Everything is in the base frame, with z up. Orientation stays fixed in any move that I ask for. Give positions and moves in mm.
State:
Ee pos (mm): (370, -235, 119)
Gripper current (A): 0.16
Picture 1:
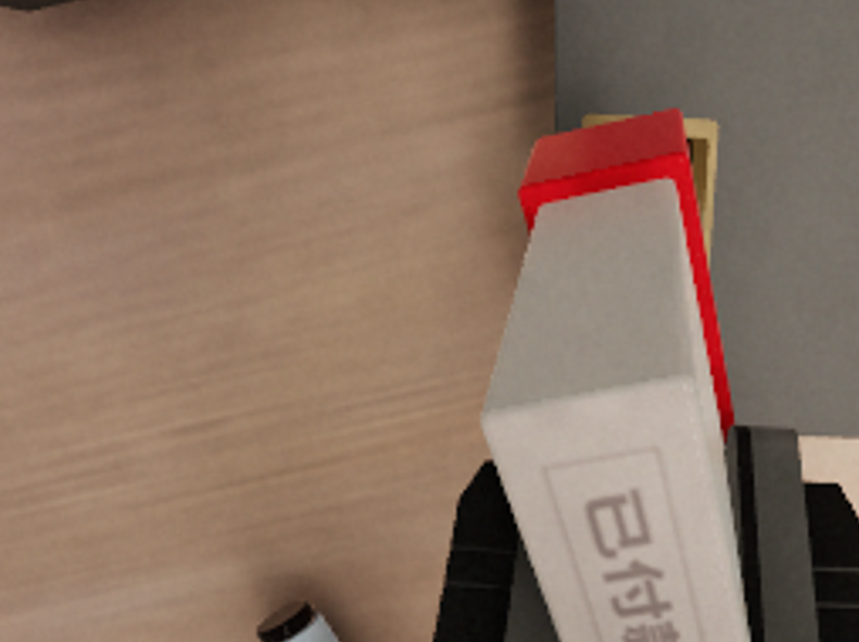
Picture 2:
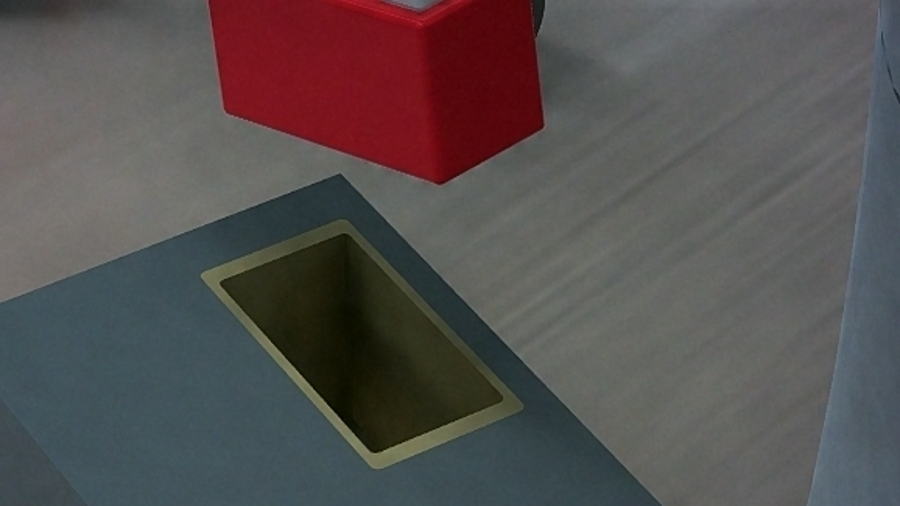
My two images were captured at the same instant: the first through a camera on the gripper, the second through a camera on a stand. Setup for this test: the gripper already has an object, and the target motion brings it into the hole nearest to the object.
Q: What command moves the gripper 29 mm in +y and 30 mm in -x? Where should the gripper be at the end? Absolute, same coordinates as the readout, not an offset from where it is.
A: (340, -206, 119)
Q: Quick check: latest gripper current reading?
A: 0.16 A
